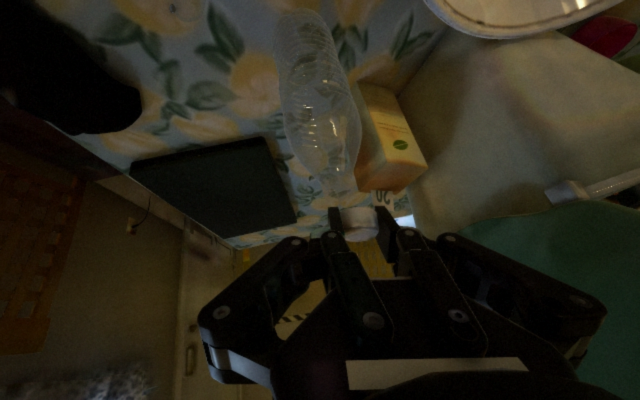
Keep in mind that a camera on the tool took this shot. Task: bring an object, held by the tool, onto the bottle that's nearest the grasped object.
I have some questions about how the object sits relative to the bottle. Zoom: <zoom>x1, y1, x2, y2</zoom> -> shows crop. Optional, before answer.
<zoom>300, 160, 400, 260</zoom>
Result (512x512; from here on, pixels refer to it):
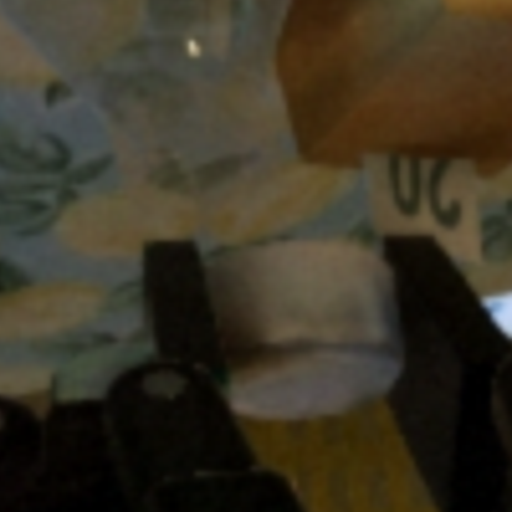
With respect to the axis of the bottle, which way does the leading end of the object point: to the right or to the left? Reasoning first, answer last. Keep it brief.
Leading end at (288, 286)
10 mm back along its center line: (296, 355)
If it were straight, that would be at (307, 355)
The difference has a component of 10.7 px to the left
At about 7.73 px/mm, that's 10.7 / 7.73 = 1.4 mm
Its back end leans asin(1.4 / 10) = 8° that way, so its leading end points to the right
Answer: Right
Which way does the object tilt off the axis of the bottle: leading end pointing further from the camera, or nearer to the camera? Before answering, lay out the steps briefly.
Leading end at (288, 286)
10 mm back along its center line: (296, 355)
If it were straight, that would be at (307, 355)
The difference has a component of 1.9 px nearer to the camera
At about 2.4 px/mm, that's 1.9 / 2.4 = 0.8 mm
Its back end leans asin(0.8 / 10) = 5° that way, so its leading end points further from the camera
Answer: Further
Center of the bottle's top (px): (205, 180)
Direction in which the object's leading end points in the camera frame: [-0.03, -0.87, 0.50]
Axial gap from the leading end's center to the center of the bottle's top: 18.3 mm
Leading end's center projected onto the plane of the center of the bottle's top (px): (256, 168)
